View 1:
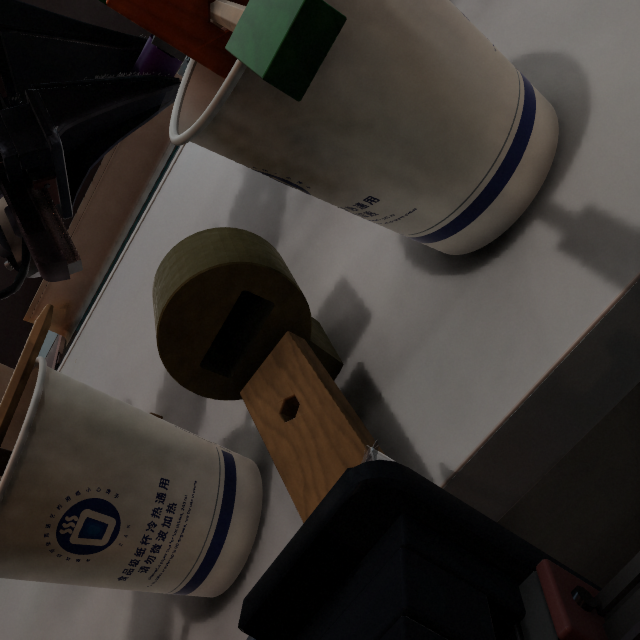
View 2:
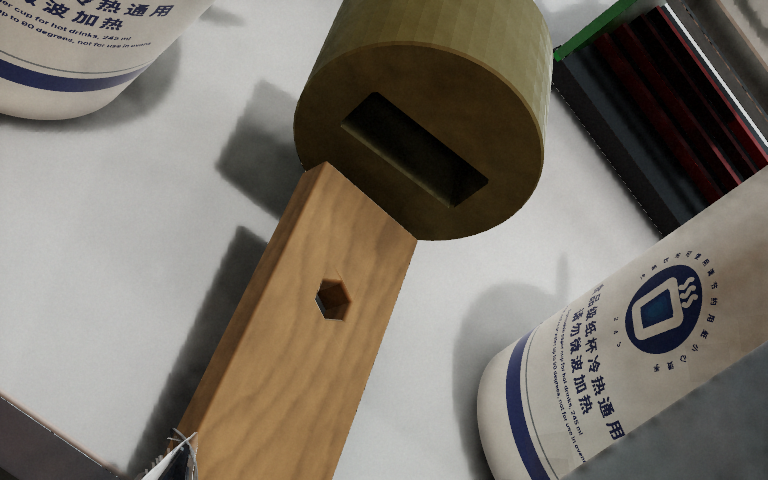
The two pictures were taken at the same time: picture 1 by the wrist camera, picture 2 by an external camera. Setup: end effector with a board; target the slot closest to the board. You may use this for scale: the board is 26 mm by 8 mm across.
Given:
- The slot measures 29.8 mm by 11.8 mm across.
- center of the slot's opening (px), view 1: x=236, y=335
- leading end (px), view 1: x=271, y=366
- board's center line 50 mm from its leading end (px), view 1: x=335, y=474
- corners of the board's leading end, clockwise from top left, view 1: x=287, y=329, x=305, y=339, x=257, y=400, x=238, y=392
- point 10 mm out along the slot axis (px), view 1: x=241, y=350
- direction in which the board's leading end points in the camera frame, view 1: [-0.38, -0.51, 0.77]
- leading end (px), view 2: x=362, y=206
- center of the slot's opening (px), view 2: x=415, y=153
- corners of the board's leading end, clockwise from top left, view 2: x=302, y=172, x=327, y=158, x=420, y=239, x=393, y=249
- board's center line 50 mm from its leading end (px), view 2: x=265, y=434
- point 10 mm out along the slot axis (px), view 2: x=406, y=187
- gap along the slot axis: 8 mm
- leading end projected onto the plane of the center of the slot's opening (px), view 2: x=370, y=179
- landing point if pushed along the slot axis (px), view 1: x=266, y=353
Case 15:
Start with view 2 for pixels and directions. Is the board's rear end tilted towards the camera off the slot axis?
no
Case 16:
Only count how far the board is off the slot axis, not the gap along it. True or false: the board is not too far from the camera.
False
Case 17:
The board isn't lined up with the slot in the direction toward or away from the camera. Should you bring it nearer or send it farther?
Nearer
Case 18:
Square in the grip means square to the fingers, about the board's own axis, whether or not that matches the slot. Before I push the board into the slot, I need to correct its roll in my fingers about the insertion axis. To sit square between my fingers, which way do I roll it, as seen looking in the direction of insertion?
Counterclockwise
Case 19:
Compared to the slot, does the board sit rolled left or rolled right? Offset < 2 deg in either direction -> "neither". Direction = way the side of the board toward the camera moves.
right
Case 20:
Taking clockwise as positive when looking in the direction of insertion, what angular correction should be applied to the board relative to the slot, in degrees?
-7°
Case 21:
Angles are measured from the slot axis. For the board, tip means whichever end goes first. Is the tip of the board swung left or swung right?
It's swung right.
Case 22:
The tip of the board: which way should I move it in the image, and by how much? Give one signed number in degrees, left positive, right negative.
5°
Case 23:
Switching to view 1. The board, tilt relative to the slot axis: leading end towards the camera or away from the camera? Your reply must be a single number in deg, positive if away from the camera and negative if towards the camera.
-7
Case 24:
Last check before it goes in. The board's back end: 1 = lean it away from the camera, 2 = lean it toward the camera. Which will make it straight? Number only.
2
